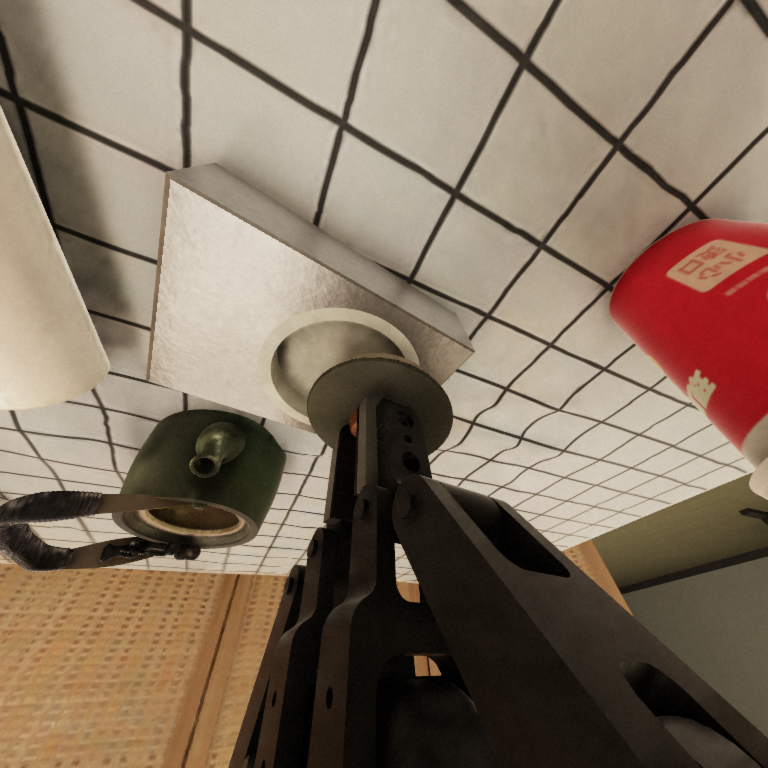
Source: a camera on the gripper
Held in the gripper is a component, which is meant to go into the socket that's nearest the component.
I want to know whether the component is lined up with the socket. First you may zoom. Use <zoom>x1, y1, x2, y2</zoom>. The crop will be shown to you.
<zoom>240, 100, 630, 490</zoom>
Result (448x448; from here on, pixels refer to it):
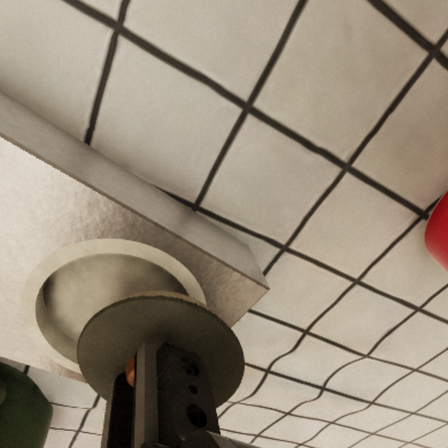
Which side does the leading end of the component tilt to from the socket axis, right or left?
right
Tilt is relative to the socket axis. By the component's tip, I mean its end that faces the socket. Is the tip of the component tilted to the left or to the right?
The tip is tilted to the right.
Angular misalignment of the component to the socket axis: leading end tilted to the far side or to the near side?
far side
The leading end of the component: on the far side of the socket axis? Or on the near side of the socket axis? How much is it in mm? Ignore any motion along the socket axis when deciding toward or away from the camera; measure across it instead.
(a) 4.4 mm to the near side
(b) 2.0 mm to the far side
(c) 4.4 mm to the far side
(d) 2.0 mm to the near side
c
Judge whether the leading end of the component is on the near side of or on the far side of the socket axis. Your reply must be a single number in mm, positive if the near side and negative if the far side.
-4.4
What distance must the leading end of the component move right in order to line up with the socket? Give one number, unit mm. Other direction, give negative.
-18.3
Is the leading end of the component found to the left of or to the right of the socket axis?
right
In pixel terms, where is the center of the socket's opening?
(116, 322)
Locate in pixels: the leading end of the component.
(162, 346)
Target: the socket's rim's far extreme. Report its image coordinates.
(119, 372)
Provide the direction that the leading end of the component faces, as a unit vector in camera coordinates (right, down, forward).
[0.10, -0.61, 0.79]
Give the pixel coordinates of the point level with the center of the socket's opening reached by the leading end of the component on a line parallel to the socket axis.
(161, 331)
